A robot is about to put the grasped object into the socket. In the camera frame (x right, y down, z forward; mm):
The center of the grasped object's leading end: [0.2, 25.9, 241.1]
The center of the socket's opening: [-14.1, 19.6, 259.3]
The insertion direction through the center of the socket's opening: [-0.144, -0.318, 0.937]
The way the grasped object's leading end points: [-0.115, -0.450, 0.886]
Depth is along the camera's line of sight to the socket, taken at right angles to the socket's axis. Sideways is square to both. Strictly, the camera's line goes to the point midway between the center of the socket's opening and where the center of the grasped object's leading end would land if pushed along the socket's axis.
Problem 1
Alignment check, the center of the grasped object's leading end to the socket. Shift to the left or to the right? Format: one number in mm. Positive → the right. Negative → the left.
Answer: -11.0

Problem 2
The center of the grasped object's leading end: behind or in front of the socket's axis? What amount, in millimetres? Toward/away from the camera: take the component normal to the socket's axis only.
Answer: Behind, 3.0 mm

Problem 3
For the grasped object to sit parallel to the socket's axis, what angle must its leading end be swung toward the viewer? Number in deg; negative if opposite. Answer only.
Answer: -7

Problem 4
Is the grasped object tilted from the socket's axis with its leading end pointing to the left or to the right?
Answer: Right
